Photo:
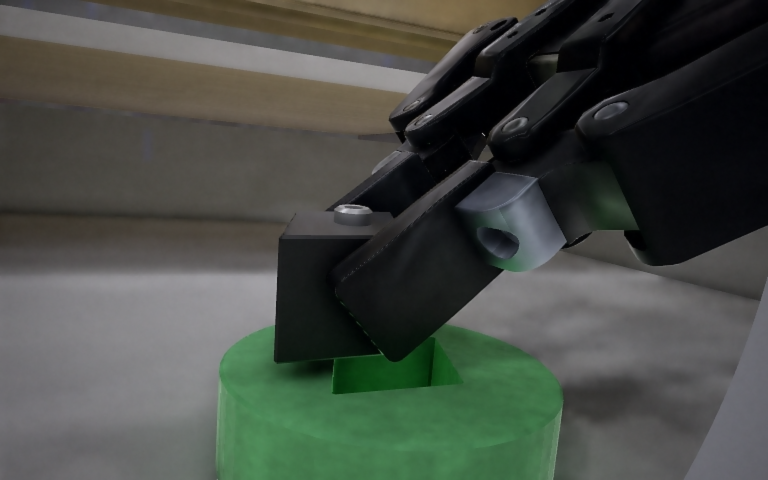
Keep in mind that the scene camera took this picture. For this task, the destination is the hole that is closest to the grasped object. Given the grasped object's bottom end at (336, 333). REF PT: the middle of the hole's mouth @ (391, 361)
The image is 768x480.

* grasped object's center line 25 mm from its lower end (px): (343, 221)
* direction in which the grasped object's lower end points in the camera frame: [-0.08, 0.97, 0.22]
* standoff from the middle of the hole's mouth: 4.9 mm
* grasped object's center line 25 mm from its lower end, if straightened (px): (343, 219)
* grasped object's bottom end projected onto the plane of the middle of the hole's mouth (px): (334, 354)
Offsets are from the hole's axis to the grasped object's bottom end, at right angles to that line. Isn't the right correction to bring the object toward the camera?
Yes
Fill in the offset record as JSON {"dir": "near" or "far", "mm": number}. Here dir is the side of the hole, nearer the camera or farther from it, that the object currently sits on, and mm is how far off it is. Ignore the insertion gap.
{"dir": "far", "mm": 1.4}
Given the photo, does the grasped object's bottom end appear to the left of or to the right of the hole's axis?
left
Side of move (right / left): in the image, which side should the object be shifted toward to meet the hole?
Right
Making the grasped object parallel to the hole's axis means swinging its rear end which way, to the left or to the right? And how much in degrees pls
left, 0.3°
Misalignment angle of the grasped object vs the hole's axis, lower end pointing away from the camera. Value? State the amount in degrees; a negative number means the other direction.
+5.0
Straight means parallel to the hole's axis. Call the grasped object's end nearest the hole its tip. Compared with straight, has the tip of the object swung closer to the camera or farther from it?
farther
